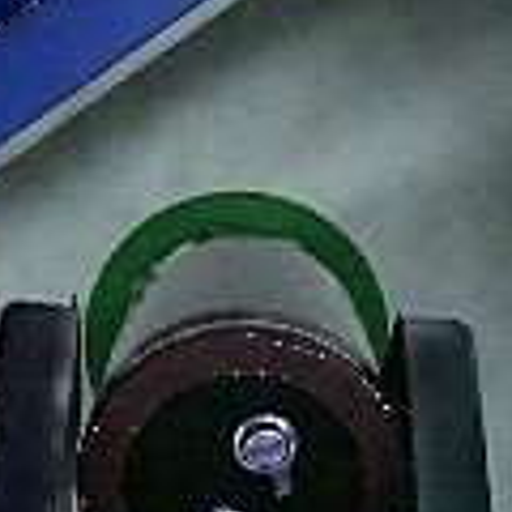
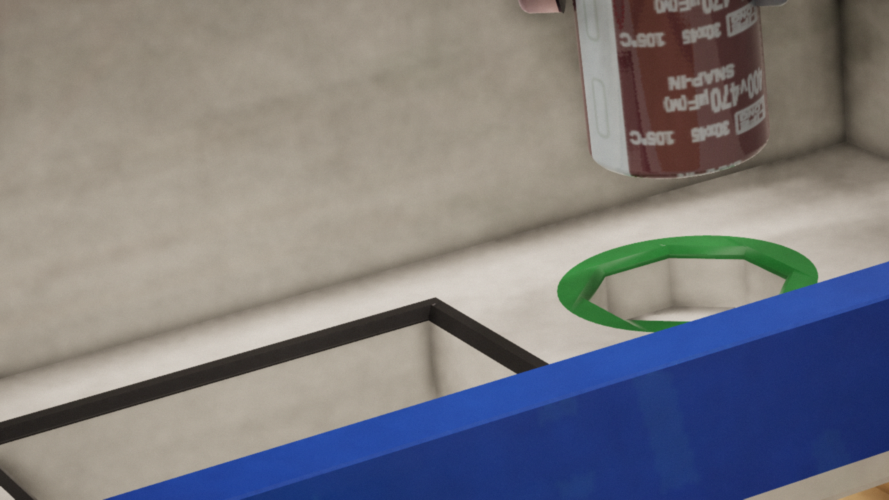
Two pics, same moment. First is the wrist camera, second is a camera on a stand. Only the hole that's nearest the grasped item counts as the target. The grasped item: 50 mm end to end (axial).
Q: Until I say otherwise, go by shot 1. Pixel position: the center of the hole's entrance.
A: (236, 342)
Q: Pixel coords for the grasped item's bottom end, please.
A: (241, 353)
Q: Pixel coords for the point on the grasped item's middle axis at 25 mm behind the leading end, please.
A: (242, 417)
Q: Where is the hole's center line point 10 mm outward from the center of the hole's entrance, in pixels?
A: (238, 359)
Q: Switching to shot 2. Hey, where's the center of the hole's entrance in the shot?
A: (686, 282)
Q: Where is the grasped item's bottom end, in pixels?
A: (679, 147)
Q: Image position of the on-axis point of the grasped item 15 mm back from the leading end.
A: (671, 63)
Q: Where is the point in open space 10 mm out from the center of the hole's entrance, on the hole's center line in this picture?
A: (682, 226)
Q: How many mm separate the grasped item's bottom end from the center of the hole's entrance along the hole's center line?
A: 22.6 mm
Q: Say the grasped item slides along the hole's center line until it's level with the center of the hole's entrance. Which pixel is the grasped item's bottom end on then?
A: (688, 273)
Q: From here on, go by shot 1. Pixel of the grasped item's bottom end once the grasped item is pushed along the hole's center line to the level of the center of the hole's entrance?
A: (237, 315)
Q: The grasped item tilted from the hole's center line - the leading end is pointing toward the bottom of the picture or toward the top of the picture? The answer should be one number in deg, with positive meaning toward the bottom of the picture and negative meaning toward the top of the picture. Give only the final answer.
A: -2
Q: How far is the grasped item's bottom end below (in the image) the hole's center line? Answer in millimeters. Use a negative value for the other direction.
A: -4.0
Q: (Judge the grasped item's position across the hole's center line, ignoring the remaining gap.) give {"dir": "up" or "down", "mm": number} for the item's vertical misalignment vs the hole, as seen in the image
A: {"dir": "up", "mm": 4.0}
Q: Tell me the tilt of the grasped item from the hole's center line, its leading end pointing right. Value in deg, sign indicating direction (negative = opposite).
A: 1
